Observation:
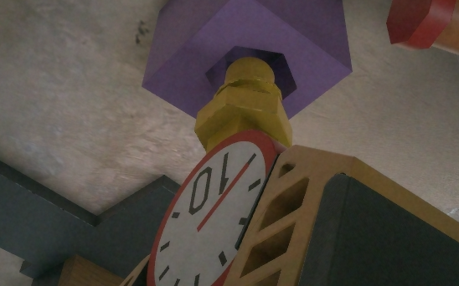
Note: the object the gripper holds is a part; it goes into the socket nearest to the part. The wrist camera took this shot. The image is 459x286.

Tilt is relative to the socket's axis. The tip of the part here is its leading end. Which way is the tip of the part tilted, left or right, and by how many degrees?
Right, 2.4 degrees
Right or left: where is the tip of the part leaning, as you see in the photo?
right
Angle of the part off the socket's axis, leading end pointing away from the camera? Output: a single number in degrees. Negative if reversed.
1.4
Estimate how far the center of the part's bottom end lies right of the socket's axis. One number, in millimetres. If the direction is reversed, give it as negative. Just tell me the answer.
-0.4
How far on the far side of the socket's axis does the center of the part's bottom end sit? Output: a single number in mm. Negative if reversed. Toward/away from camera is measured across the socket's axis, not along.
-5.0
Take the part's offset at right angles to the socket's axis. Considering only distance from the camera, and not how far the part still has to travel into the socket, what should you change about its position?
Move it farther from the camera
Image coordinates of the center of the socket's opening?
[251, 81]
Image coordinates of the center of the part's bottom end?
[250, 73]
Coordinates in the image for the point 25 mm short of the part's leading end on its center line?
[244, 129]
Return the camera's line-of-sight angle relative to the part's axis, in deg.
39.3
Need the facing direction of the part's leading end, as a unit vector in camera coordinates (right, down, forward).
[0.10, -0.69, 0.72]
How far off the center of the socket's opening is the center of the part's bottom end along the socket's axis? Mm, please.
2.0 mm
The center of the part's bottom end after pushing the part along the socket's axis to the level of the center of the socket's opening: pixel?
[250, 69]
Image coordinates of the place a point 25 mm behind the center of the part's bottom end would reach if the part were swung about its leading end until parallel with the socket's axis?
[247, 131]
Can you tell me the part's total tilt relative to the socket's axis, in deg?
2.8
